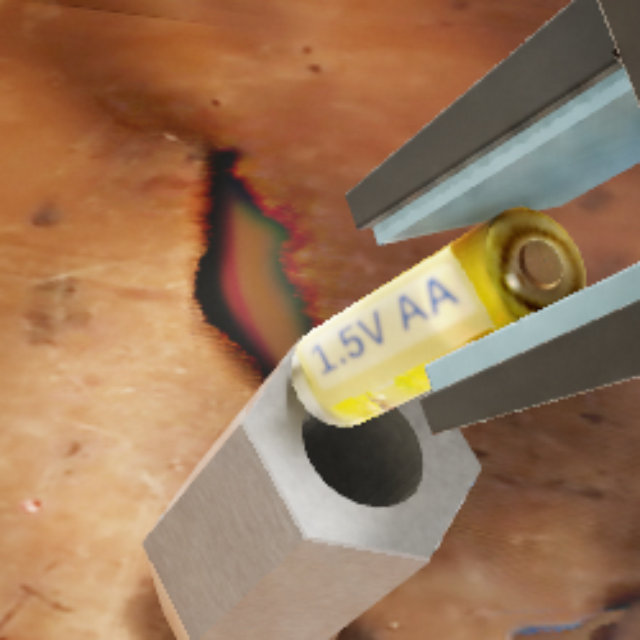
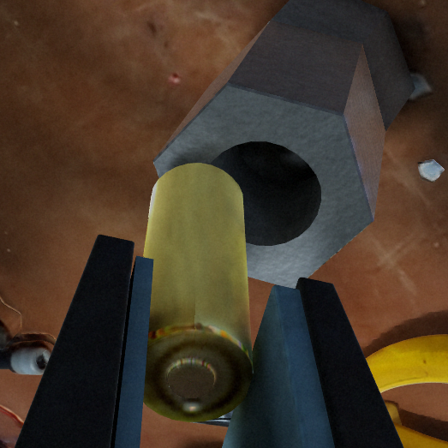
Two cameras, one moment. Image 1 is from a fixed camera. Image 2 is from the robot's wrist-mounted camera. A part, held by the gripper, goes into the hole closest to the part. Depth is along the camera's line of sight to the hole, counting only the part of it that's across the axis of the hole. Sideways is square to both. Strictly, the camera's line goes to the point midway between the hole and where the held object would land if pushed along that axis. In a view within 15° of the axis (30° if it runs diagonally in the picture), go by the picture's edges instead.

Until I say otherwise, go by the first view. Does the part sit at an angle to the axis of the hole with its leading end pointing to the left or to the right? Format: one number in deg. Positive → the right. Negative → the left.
-11

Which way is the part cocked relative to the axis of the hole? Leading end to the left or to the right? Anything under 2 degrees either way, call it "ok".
Left
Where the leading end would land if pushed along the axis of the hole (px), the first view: (322, 392)

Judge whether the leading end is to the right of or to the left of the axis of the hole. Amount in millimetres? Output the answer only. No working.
Left, 9 mm
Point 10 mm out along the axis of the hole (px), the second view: (250, 217)
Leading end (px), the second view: (197, 198)
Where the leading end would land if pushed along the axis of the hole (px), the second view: (203, 187)
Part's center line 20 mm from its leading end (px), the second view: (194, 264)

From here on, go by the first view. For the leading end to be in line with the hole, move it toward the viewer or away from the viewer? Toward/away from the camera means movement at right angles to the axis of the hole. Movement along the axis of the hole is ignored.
Toward
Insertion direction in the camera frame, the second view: [0.18, -0.43, 0.88]
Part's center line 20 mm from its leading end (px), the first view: (416, 332)
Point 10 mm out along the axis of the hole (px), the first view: (398, 411)

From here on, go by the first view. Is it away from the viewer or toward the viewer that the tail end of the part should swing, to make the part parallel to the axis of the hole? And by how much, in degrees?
Away, 6 degrees

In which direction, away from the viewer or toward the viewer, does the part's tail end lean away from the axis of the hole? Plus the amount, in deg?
Toward, 6 degrees
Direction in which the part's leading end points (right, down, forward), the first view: [-0.36, 0.25, 0.90]
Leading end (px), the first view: (335, 377)
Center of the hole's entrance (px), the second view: (261, 192)
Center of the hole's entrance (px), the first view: (365, 444)
